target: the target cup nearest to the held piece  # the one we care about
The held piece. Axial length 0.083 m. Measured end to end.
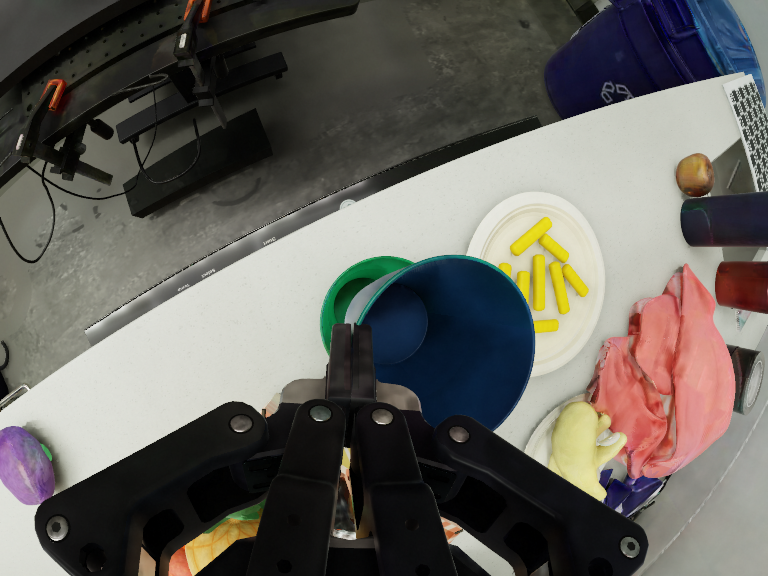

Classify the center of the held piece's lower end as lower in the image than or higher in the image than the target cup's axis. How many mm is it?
0 mm

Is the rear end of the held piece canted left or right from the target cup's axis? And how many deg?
3 degrees right

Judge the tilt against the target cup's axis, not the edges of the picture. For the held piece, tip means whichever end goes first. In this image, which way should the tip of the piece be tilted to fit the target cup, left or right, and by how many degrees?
Right, 3 degrees

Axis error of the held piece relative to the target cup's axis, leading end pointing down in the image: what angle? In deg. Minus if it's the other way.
-1
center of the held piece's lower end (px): (387, 323)
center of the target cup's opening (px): (386, 322)
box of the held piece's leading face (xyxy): [344, 279, 428, 366]
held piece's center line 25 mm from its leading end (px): (401, 332)
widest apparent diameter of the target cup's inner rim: 126 px
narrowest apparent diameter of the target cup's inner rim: 121 px
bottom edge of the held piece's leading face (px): (387, 366)
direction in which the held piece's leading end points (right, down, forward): [-0.28, -0.08, 0.96]
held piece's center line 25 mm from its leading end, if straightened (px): (399, 331)
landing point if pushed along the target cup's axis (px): (386, 322)
